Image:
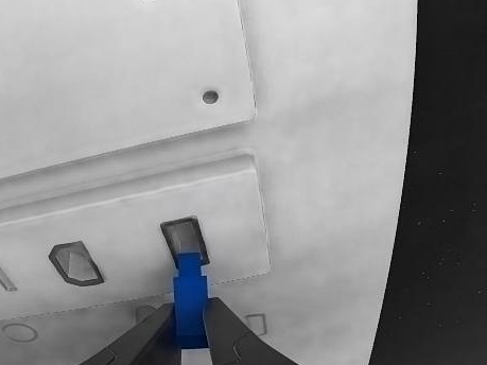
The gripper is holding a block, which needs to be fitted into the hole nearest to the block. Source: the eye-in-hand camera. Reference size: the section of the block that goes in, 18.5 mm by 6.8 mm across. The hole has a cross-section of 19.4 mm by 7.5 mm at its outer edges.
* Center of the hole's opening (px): [186, 244]
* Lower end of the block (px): [189, 269]
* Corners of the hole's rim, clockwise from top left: [167, 227], [191, 221], [203, 261], [181, 265]
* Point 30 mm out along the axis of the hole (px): [195, 327]
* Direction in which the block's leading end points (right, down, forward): [-0.03, -0.72, 0.70]
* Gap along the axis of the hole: 2 mm
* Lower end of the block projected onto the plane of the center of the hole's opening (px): [189, 263]
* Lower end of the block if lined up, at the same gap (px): [187, 250]
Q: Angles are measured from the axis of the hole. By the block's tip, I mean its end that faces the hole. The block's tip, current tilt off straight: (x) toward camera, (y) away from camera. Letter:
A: x
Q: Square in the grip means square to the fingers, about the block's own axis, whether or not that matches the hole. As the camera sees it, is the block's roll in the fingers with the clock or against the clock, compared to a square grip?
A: with the clock
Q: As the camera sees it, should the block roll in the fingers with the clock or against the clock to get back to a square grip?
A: against the clock
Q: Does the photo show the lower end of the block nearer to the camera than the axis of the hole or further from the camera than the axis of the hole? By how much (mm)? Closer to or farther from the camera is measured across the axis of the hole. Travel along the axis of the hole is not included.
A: 10 mm further
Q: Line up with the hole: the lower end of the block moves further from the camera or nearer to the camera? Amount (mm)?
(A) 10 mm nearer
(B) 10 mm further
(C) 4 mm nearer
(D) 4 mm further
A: A
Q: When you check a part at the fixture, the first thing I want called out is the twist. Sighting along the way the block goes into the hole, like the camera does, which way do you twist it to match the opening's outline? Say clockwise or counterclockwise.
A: counterclockwise
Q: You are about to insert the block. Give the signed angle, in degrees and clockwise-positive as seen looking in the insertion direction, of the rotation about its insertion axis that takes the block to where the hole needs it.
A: -10°
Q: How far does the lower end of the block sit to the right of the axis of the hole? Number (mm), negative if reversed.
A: 0
